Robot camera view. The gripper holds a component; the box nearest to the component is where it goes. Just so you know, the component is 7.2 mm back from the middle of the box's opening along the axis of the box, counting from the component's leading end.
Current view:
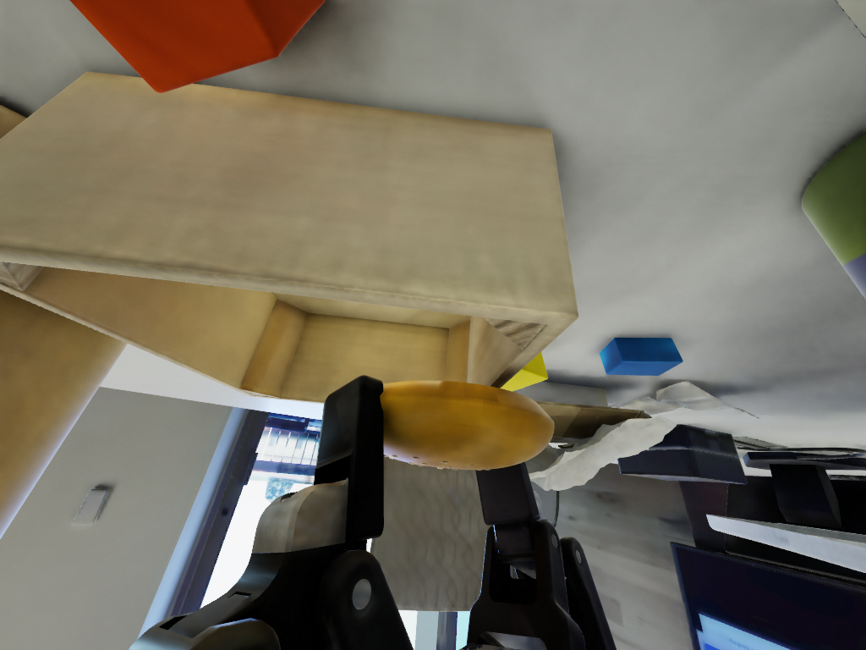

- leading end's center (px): (447, 406)
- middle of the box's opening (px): (329, 376)
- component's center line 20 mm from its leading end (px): (444, 465)
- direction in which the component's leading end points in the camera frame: [0.08, -0.89, 0.46]
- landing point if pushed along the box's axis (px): (448, 387)
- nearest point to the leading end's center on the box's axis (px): (325, 394)

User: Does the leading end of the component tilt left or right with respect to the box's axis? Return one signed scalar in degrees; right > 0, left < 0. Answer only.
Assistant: -1
